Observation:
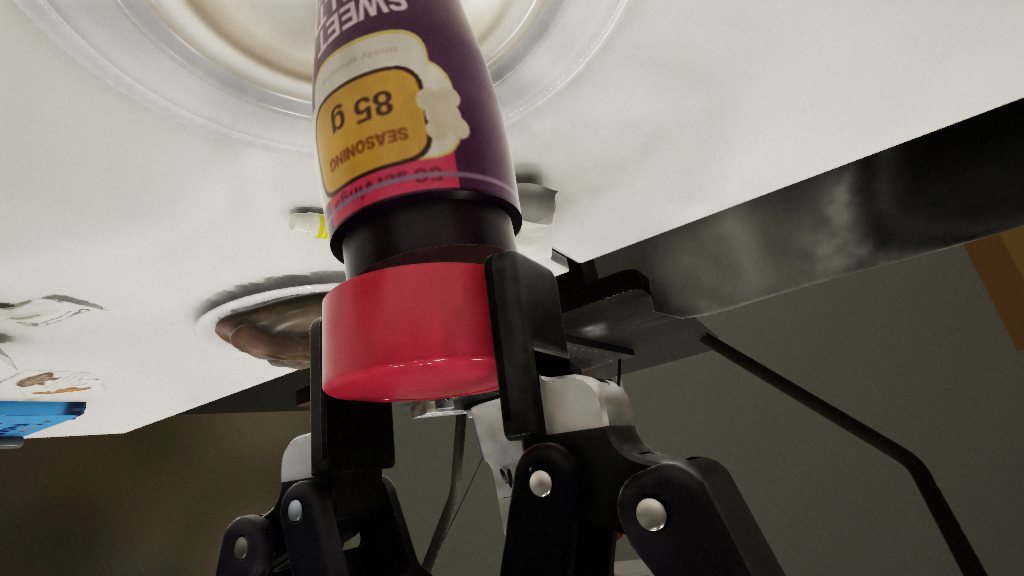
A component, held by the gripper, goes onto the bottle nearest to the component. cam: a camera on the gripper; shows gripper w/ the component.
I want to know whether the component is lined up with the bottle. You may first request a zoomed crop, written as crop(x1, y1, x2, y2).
crop(220, 160, 610, 550)
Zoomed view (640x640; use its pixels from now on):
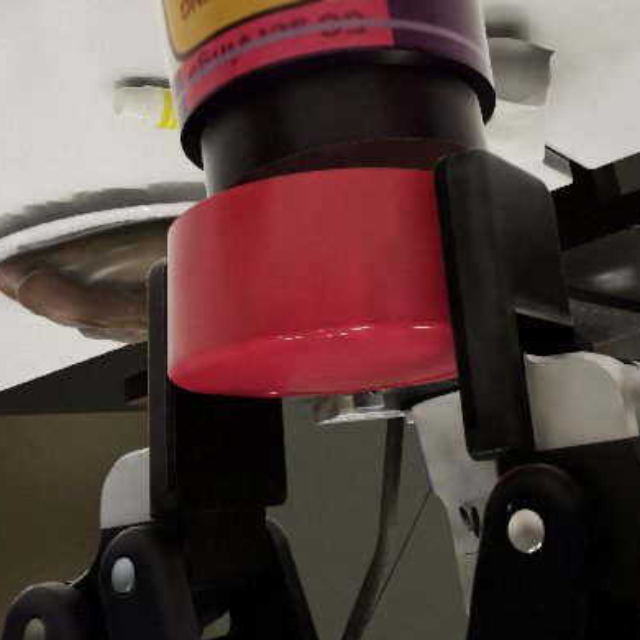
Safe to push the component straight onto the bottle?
No. Swing the component's tail end 5.0° right, pivoting on its leading end. Shift the component 2.2 mm right. Then slide it straight on.
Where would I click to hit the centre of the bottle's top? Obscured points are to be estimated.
[355, 199]
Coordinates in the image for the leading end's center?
[346, 231]
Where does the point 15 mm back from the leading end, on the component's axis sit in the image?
[353, 331]
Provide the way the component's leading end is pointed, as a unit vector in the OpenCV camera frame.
[-0.12, -0.94, 0.32]
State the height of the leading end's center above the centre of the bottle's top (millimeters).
4.7
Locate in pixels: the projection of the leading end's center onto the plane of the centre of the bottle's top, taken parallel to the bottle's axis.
[341, 202]
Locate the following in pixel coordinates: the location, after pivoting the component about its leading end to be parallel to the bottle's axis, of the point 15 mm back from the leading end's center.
[362, 330]
